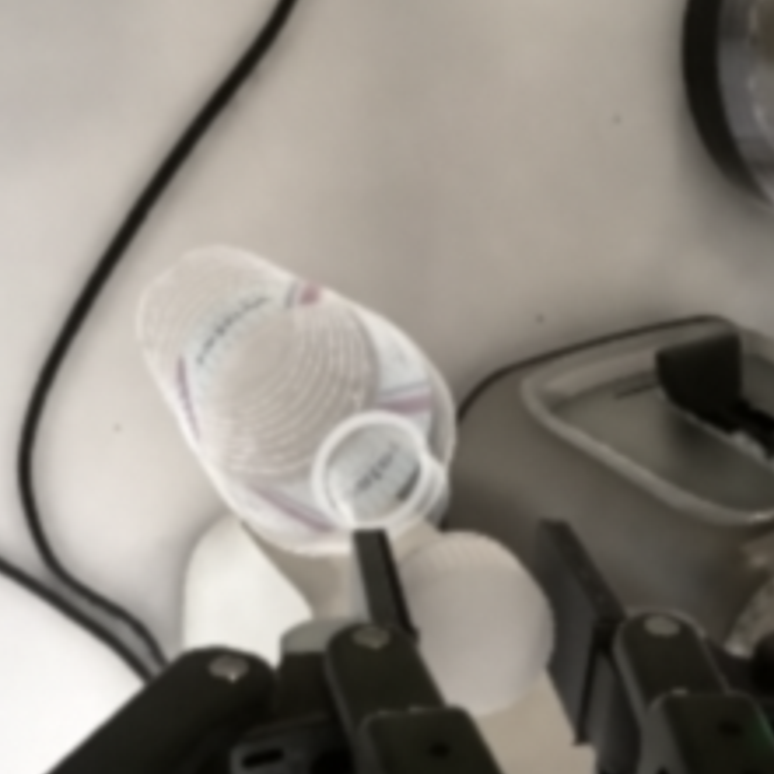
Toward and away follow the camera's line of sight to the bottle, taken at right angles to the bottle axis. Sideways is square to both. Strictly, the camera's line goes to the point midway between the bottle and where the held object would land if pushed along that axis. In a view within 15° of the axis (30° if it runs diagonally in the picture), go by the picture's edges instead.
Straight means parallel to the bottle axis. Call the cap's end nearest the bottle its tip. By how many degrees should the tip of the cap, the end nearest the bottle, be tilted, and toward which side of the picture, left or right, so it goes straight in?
4° to the left
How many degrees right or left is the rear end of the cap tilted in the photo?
4° left.
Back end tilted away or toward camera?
toward
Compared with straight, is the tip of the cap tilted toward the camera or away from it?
The tip is tilted 17° away from the camera.
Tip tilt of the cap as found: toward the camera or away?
As found, the tip is tilted 17° away from the camera.
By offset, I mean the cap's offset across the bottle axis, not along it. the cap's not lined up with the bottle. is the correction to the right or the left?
to the right
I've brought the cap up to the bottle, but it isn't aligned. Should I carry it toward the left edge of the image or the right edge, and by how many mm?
The right edge, 7 mm
